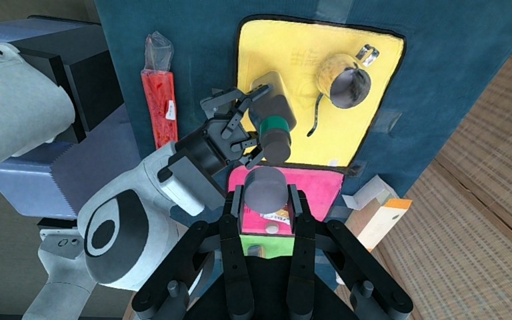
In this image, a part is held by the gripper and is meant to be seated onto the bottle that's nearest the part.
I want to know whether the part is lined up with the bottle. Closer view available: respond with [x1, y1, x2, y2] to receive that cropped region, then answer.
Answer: [190, 100, 320, 230]
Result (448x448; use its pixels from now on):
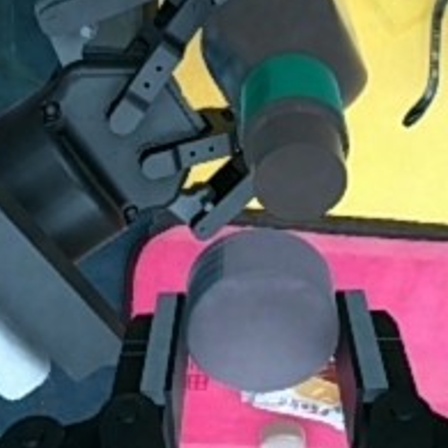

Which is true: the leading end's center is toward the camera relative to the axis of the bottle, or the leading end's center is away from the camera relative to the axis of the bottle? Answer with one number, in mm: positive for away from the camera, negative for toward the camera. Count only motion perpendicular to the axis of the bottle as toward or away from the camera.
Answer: -7.1

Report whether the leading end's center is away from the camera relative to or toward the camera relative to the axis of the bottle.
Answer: Toward

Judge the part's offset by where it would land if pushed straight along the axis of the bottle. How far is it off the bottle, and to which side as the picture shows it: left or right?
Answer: 15.0 mm to the left

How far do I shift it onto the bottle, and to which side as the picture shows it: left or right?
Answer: 15.0 mm to the right

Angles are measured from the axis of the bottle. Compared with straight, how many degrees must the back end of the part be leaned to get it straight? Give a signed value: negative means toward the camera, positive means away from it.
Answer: +7°
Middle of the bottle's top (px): [299, 183]
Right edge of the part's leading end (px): [333, 282]
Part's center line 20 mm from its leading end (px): [261, 338]
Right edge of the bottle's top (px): [348, 178]
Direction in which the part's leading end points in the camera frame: [0.01, -0.51, 0.86]
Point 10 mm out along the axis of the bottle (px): [302, 202]
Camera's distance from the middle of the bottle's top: 24.7 cm
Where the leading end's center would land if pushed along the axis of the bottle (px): [252, 171]
